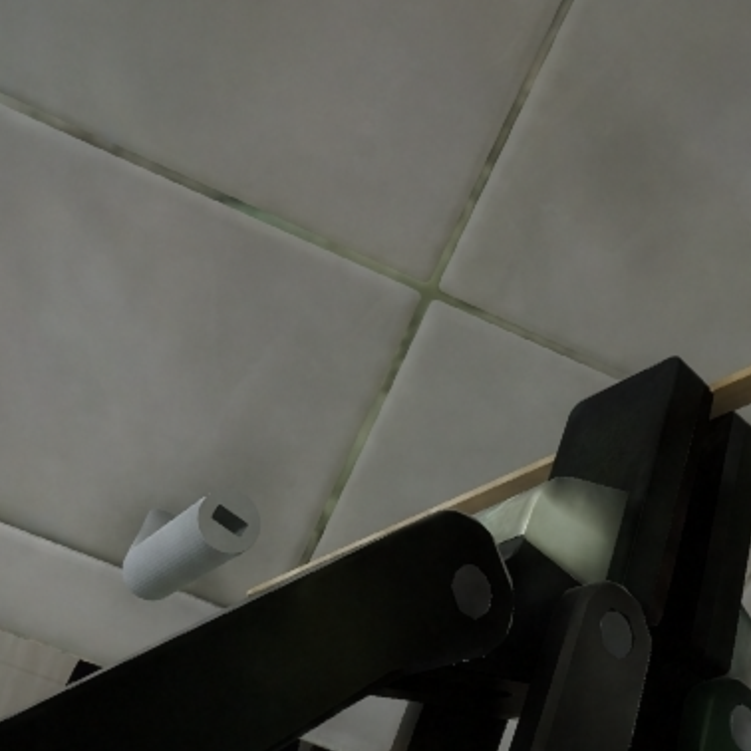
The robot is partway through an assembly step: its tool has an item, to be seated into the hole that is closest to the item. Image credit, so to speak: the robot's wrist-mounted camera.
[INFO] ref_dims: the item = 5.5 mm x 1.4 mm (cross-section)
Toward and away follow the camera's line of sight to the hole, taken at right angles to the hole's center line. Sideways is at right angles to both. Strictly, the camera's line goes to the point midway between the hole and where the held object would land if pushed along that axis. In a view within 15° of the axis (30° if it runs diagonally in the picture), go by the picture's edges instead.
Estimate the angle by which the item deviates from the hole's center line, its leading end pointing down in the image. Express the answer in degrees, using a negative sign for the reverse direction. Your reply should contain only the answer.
-2
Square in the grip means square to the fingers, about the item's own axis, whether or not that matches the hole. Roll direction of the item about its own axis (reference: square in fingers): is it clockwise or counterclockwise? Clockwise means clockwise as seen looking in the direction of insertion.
counterclockwise
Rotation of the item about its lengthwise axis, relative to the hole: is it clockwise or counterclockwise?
counterclockwise
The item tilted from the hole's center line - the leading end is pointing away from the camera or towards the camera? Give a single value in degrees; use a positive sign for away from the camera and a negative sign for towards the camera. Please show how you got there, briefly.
Leading end at [258, 597]
50 mm back along its center line: [389, 540]
If it were straight, that would be at [373, 540]
The difference has a component of 14.1 px away from the camera
At about 4.66 px/mm, that's 14.1 / 4.66 = 3.0 mm
Its tail end leans asin(3.0 / 50) = 3° that way, so its leading end points towards the camera
Final answer: -3
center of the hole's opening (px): [229, 520]
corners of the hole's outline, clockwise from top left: [219, 503], [248, 524], [240, 538], [210, 517]
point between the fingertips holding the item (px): [665, 418]
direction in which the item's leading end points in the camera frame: [-0.62, 0.30, 0.72]
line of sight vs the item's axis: 30 degrees
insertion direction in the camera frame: [-0.56, 0.31, 0.77]
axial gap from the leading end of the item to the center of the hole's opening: 3.3 mm
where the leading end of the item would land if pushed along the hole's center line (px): [252, 600]
